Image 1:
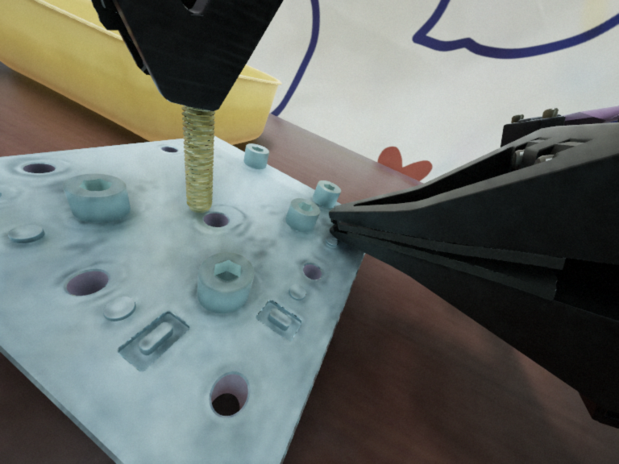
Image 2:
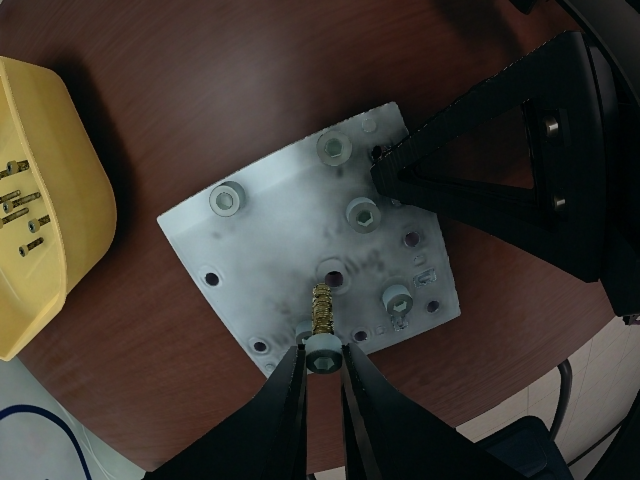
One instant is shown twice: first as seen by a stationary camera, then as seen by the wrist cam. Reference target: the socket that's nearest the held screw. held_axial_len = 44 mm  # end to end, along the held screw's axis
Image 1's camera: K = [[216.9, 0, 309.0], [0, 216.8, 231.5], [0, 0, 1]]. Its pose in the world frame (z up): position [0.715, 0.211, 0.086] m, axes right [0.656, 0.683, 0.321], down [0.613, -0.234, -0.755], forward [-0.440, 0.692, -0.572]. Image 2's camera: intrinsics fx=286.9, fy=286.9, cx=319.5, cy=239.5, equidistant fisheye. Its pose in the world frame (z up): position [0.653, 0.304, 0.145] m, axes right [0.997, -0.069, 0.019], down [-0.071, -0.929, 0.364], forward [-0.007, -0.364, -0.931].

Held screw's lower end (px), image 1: (200, 208)
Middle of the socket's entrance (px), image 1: (216, 219)
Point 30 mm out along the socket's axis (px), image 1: (224, 132)
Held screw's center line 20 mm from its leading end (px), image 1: (199, 152)
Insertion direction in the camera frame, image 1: [-0.32, 0.75, 0.57]
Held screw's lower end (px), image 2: (322, 288)
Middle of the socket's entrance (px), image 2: (334, 279)
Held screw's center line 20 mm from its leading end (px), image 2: (323, 317)
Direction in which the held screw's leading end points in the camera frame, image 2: [-0.01, -0.40, 0.92]
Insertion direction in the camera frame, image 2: [-0.02, -0.36, 0.93]
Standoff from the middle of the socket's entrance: 1.6 mm
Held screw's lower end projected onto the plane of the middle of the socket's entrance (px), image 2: (322, 286)
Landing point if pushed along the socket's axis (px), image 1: (200, 211)
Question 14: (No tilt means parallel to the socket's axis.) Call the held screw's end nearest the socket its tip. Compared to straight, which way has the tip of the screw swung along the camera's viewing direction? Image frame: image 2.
Toward the camera
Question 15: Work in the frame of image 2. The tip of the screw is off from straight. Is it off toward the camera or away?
toward
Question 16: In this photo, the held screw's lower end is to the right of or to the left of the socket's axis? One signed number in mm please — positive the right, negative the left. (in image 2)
-5.5
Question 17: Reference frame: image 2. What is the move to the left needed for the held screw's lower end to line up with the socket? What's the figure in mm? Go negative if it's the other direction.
-5.5
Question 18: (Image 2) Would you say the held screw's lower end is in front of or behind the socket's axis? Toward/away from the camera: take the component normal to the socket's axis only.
Behind
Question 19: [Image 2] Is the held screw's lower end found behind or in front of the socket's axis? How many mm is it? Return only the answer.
3.1 mm behind
